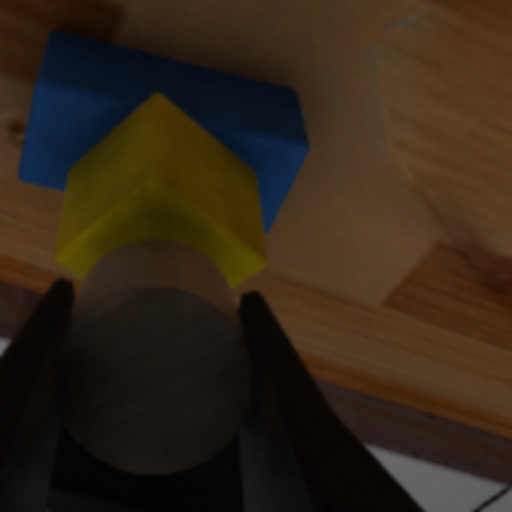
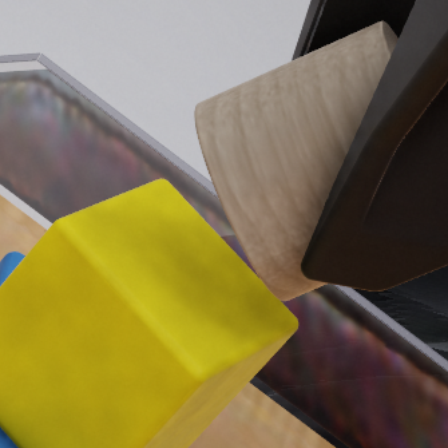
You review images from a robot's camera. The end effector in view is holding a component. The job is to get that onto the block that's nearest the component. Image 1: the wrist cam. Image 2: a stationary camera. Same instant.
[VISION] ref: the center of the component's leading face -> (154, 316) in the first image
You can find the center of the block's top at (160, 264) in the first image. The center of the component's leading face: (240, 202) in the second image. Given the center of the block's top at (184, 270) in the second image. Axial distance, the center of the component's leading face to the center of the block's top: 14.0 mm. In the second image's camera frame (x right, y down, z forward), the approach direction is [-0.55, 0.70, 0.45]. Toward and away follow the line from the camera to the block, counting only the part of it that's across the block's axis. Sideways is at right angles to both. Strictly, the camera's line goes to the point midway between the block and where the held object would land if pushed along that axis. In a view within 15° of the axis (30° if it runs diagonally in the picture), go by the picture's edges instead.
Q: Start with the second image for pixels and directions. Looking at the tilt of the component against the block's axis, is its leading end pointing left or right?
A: left
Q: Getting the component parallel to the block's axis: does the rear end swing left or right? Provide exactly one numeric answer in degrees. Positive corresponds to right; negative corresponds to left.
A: -25
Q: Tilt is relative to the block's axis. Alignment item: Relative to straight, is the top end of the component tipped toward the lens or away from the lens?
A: The top end is tipped 16° away from the lens.
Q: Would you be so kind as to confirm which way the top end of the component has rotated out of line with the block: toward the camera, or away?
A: Away
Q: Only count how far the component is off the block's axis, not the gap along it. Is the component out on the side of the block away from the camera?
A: Yes
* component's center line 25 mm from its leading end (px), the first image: (153, 372)
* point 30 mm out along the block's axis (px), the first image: (156, 387)
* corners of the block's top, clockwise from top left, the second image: (55, 215), (165, 172), (306, 322), (205, 378)
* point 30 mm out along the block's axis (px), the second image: (309, 127)
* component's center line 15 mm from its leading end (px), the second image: (337, 160)
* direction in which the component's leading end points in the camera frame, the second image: [-0.89, 0.41, 0.22]
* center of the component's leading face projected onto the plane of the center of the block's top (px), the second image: (183, 267)
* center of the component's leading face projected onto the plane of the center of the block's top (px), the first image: (156, 264)
